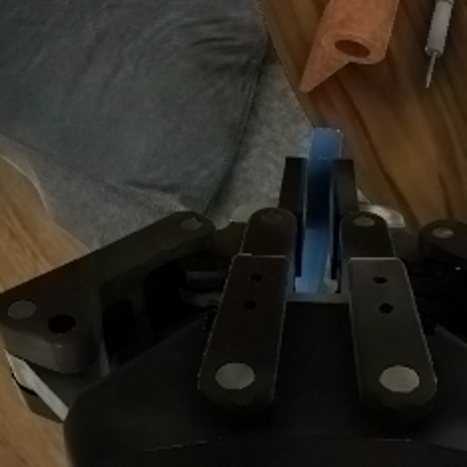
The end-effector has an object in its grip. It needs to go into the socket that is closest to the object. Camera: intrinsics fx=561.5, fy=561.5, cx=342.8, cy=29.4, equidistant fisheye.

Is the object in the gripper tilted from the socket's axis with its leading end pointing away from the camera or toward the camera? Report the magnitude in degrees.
Toward, 3°
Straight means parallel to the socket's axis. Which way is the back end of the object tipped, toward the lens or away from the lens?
Away from the lens
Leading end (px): (327, 131)
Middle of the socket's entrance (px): (352, 48)
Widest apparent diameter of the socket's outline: 37 px
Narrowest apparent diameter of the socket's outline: 15 px
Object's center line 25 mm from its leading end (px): (318, 204)
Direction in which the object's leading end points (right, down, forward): [0.11, -0.92, 0.38]
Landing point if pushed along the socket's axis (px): (351, 48)
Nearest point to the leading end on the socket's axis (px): (327, 131)
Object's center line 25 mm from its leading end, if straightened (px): (306, 201)
